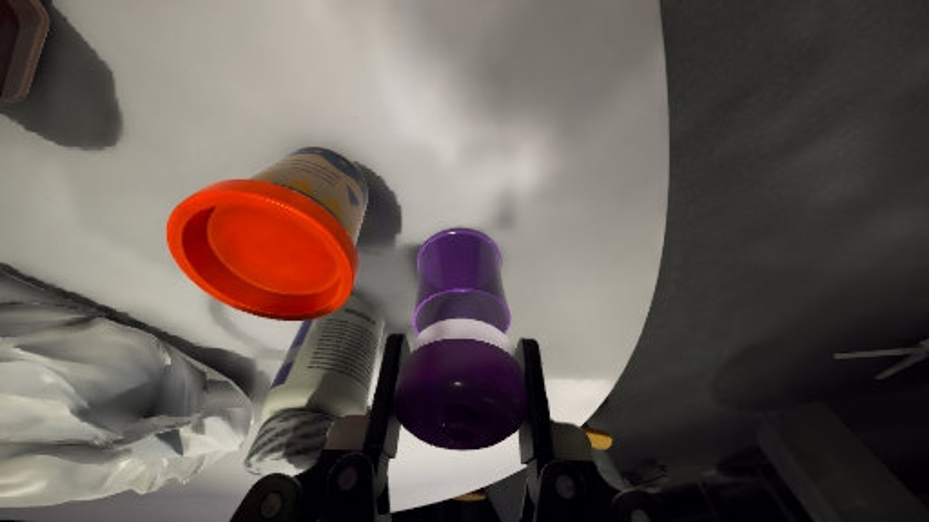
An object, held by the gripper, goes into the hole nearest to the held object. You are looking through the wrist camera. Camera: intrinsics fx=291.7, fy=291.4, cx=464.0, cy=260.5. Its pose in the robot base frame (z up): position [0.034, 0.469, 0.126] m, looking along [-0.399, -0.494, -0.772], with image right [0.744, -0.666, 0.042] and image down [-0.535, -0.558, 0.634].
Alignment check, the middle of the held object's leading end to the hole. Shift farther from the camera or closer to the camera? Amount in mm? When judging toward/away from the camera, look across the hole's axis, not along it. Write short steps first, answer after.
Leading end at (462, 354), hole at (462, 323)
Gap along the axis ≈ 15.7 mm
Pushed straight in, it lands at (461, 323)
Its miss has a component of 0.2 px closer to the camera
Scale that way ≈ 1.43 px/mm
Offset = 0.2 / 1.43 = 0.1 mm
=> farther, 0.1 mm
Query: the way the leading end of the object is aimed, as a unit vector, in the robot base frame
[-0.01, -0.12, -0.99]
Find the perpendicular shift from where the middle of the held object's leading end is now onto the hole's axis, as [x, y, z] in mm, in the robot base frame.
[0.2, -0.3, 0.0]
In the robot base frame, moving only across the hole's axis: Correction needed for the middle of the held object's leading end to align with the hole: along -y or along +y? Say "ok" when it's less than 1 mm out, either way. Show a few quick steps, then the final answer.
Move right ≈ 0.3 mm, along [0.76, -0.65, 0.00]
Move farther from the camera ≈ 0.1 mm, along [-0.65, -0.76, 0.00]
y: 0.3 × -0.65 + 0.1 × -0.76 = -0.3 mm
=> ok
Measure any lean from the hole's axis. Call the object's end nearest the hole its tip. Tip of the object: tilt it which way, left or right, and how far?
4° to the left
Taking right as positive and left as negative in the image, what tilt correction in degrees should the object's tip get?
-4°
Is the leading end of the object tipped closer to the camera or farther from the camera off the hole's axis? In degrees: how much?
farther, 5°
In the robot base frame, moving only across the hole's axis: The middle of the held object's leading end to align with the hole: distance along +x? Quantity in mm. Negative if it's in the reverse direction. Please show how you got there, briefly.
Move right ≈ 0.3 mm, along [0.76, -0.65, 0.00]
Move farther from the camera ≈ 0.1 mm, along [-0.65, -0.76, 0.00]
x: 0.3 × 0.76 + 0.1 × -0.65 = 0.2 mm
=> 0.2
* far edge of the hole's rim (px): (463, 349)
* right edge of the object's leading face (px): (512, 354)
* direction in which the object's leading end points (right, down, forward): [0.03, -0.56, 0.83]
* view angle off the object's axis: 52°
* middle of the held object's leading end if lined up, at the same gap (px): (463, 354)
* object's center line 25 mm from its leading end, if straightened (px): (465, 419)
